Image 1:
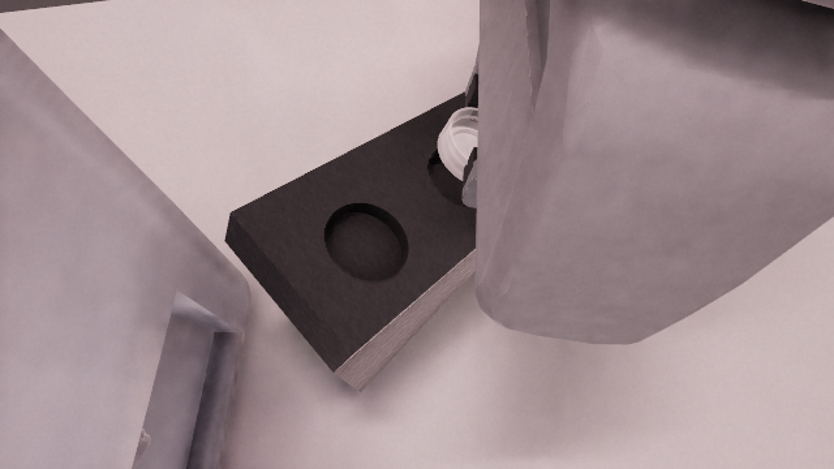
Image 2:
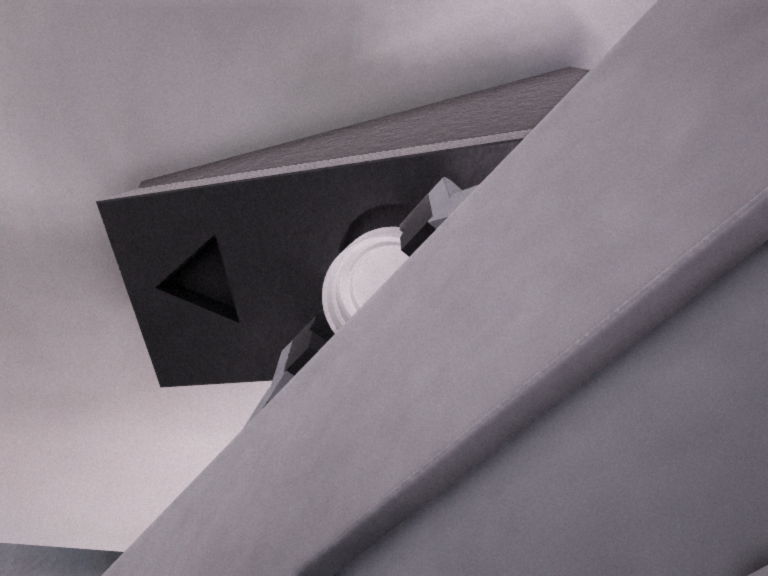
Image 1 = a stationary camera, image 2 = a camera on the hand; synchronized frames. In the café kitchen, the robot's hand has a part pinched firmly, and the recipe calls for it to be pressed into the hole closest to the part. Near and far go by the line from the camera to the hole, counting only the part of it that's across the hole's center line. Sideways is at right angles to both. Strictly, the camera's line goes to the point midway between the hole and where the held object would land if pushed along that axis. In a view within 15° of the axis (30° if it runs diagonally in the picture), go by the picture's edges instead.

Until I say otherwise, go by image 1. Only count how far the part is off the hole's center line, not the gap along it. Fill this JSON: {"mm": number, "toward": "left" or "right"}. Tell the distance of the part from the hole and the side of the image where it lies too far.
{"mm": 2.6, "toward": "left"}
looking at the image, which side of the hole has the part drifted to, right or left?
left
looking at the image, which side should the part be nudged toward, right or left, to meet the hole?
right
